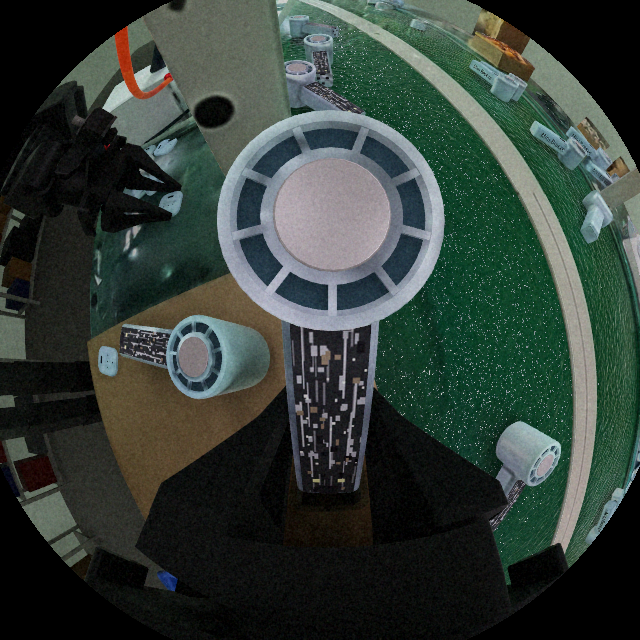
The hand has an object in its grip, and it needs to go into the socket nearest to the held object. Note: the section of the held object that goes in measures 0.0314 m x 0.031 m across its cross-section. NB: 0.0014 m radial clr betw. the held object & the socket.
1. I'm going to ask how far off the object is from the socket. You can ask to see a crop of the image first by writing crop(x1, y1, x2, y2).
crop(160, 290, 480, 610)
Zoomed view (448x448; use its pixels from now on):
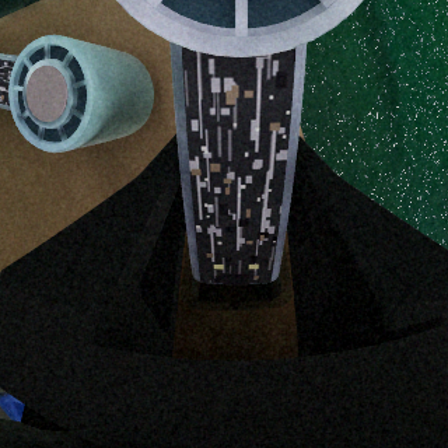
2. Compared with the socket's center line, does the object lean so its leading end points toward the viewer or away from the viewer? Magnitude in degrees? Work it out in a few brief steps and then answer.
If it were straight, the object would be seen about 41° from end-on
It's seen about 37° from end-on
Its back end leans 41 - 37 = 4° toward the viewer, so its leading end points away from the viewer
Answer: Away, 4°
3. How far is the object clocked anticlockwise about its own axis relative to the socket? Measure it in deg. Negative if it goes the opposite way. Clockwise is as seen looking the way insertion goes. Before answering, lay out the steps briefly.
Across its leading end, its midline runs from [194, 251] to [276, 251]
Matched to the socket, that would run from [194, 252] to [276, 251]
So it's rolled about 1° clockwise
Answer: -1
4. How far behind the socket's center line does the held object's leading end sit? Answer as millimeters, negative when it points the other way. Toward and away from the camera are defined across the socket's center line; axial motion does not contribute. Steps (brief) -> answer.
Leading end at [235, 252], socket at [236, 269]
Gap along the axis ≈ 10.7 mm
Pushed straight in, it lands at [235, 269]
Its miss has a component of 0.1 px toward the viewer
Scale that way ≈ 1.82 px/mm
Offset = 0.1 / 1.82 = 0.1 mm
Answer: -0.1
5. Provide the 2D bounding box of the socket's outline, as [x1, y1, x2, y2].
[189, 239, 283, 301]
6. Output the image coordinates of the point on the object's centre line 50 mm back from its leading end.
[237, 150]
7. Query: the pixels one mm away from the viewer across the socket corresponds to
1.8
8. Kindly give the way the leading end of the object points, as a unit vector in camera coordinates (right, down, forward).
[0.01, 0.96, 0.29]
